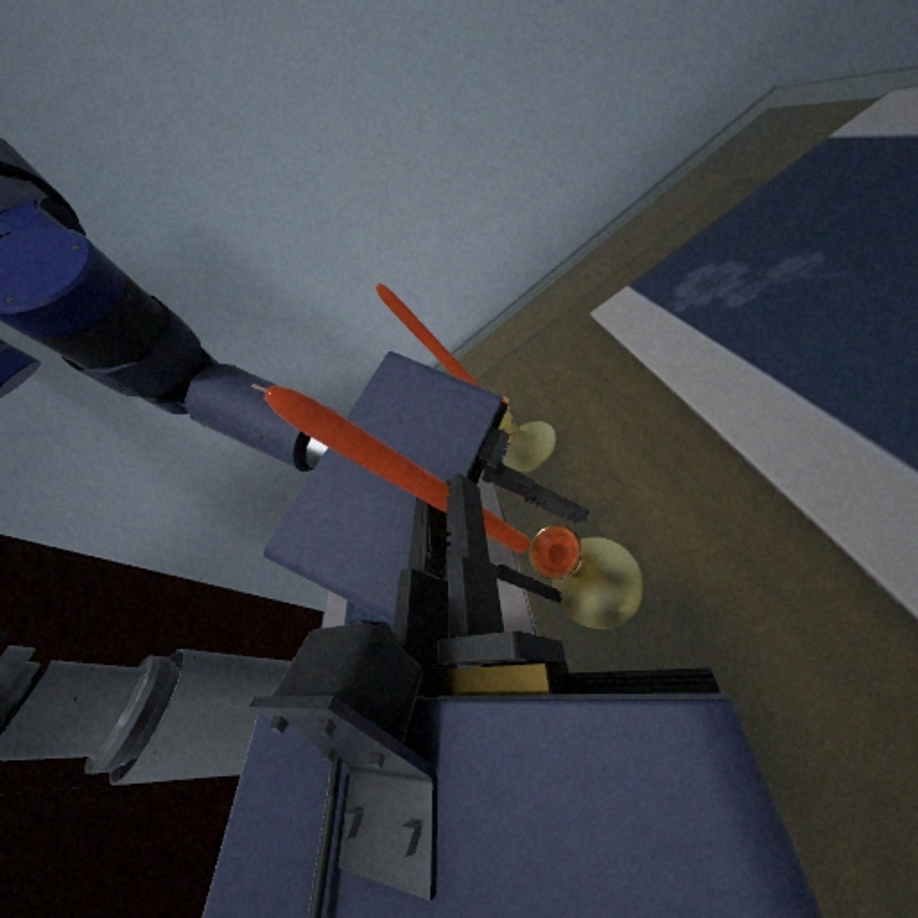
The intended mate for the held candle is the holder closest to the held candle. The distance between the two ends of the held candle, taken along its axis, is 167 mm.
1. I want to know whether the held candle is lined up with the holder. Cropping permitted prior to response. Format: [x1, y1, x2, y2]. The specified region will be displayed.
[460, 460, 640, 640]
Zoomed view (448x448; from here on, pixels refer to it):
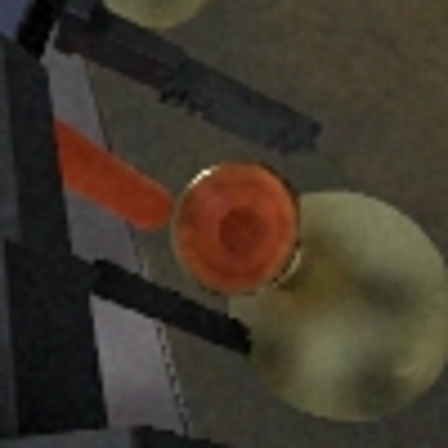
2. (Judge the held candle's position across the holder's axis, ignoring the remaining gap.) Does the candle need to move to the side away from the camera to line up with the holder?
No
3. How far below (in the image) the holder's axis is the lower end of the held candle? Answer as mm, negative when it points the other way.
+8
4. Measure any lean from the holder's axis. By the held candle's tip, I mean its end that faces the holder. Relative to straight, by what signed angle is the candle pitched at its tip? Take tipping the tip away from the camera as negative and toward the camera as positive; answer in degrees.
-8°
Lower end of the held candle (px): (153, 208)
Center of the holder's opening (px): (232, 224)
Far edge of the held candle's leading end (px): (136, 196)
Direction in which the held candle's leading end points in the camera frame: [0.56, 0.44, 0.70]
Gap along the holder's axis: 14 mm
